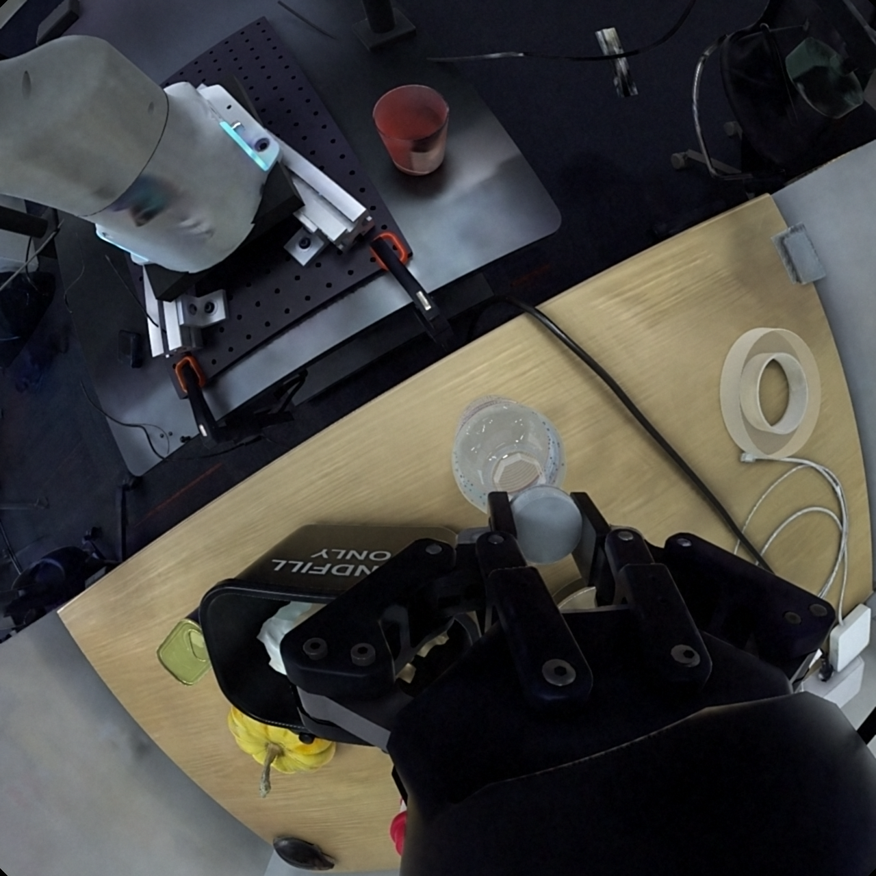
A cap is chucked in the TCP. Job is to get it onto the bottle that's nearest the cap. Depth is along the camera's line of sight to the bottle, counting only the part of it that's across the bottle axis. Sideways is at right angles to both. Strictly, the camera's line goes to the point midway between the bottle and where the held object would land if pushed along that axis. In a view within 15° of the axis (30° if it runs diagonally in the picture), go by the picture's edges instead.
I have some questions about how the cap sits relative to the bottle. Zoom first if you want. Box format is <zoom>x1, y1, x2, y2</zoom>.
<zoom>450, 420, 610, 580</zoom>
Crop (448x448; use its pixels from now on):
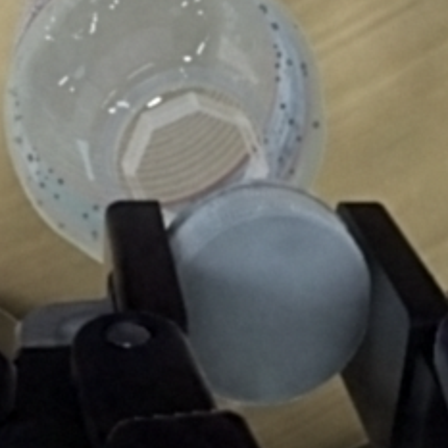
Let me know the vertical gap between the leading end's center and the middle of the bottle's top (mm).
33.3 mm
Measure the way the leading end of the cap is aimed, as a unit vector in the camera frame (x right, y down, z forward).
[0.05, -0.13, 0.99]
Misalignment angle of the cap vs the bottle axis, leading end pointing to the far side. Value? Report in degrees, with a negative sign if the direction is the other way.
0
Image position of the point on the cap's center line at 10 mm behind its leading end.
(267, 304)
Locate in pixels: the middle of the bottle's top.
(198, 172)
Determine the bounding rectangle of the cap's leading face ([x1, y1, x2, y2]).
[148, 177, 355, 376]
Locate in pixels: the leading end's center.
(253, 280)
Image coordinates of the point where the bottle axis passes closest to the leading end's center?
(230, 232)
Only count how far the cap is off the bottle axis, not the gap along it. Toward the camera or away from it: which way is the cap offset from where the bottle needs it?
Away
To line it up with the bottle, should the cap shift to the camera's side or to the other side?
the camera's side
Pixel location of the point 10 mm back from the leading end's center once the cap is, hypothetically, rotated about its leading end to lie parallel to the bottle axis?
(267, 305)
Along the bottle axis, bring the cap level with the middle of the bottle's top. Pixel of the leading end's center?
(217, 213)
